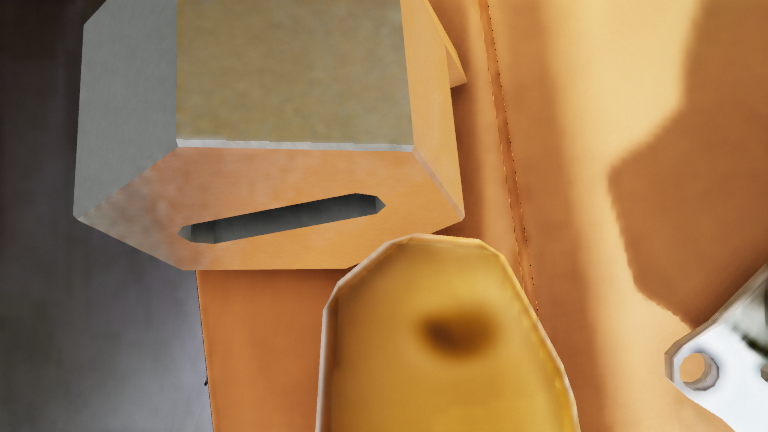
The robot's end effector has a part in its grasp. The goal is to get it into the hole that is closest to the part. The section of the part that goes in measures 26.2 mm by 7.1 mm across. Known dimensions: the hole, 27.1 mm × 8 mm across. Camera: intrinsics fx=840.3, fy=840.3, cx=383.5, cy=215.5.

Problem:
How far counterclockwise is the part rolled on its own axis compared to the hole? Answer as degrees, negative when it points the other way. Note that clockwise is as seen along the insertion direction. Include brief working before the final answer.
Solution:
Across its leading end, its midline runs from [374, 242] to [473, 230]
Matched to the hole, that would run from [376, 245] to [472, 226]
So it's rolled about 13° clockwise
=> -13

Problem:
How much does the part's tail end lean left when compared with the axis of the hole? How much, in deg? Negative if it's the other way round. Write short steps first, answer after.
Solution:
Leading end at [423, 236]
10 mm back along its center line: [434, 324]
If it were straight, that would be at [432, 324]
The difference has a component of 2.1 px right
At about 9.3 px/mm, that's 2.1 / 9.3 = 0.2 mm
Its tail end leans asin(0.2 / 10) = 1° that way, so its leading end points left
=> -1

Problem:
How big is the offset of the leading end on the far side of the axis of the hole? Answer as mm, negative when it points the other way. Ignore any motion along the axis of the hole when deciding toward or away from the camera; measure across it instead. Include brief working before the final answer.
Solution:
Leading end at [423, 236], hole at [279, 220]
Gap along the axis ≈ 7.1 mm
Pushed straight in, it lands at [418, 177]
Its miss has a component of 33.4 px to the near side
Scale that way ≈ 3.07 px/mm
Offset = 33.4 / 3.07 = 10.9 mm
=> -10.9

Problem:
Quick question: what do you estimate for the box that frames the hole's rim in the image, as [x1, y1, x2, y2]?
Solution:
[180, 193, 384, 243]

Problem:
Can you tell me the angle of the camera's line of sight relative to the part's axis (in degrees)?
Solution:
71

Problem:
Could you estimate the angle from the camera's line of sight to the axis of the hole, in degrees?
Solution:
70
